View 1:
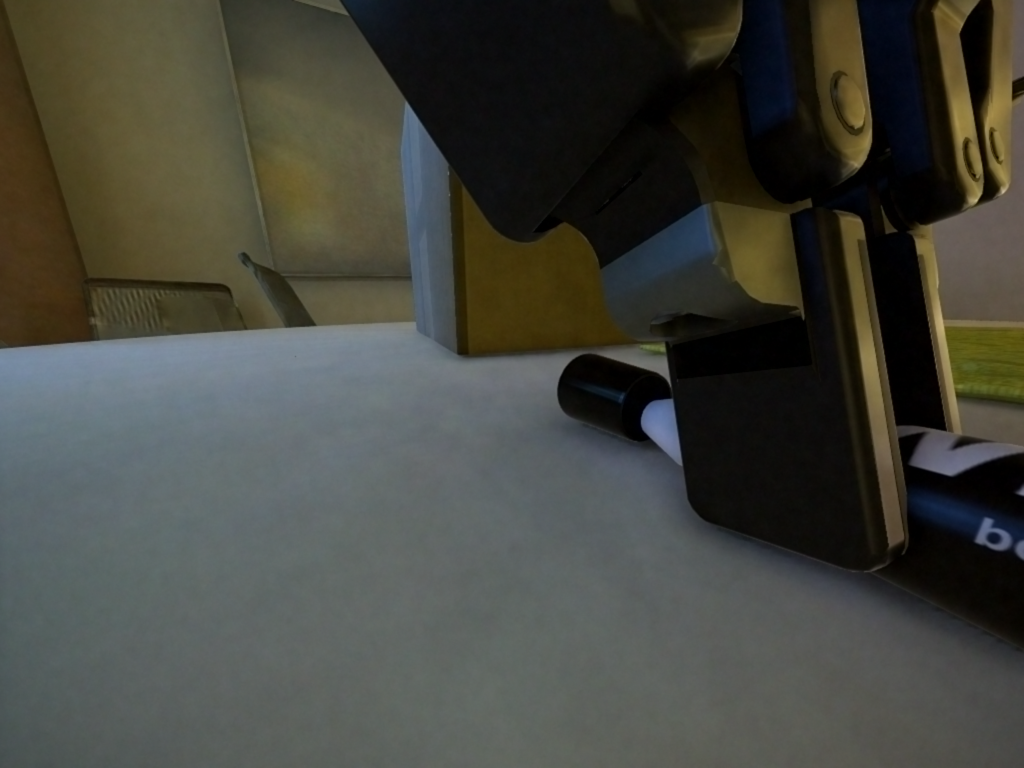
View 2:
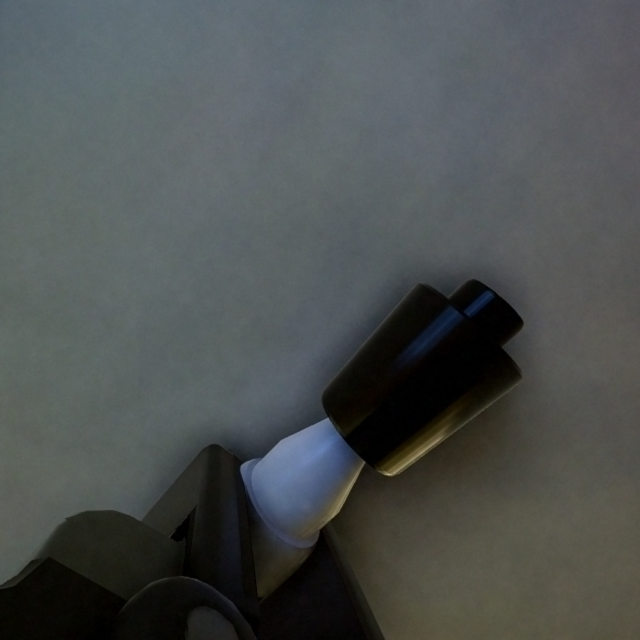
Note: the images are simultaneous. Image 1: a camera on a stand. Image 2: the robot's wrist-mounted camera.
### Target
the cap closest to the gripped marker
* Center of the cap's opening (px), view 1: (647, 408)
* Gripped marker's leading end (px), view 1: (654, 417)
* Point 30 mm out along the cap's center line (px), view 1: (813, 464)
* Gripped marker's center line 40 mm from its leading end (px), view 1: (945, 517)
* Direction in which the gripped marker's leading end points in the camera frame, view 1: [-0.41, -0.18, 0.89]
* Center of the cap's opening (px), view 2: (358, 430)
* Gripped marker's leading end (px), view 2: (352, 433)
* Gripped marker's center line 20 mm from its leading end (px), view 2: (269, 513)
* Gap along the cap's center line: 1.6 mm
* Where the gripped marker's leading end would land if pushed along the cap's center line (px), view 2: (359, 426)
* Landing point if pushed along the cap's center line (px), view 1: (648, 415)
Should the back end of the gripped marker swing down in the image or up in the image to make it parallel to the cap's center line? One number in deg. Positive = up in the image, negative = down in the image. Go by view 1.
-1
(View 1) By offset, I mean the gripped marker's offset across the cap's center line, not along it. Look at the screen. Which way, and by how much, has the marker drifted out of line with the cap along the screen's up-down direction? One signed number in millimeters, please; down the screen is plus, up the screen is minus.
+1.5 mm
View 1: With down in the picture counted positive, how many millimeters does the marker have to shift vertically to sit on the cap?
-1.5 mm
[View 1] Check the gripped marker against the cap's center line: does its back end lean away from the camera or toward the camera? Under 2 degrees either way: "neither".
neither
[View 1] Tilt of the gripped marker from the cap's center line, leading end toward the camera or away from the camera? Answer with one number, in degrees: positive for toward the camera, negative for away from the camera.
0
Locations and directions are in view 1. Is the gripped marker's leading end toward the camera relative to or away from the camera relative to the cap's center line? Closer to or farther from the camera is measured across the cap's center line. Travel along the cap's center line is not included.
Away
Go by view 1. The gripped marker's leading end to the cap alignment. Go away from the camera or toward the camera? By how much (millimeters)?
Toward, 1.4 mm
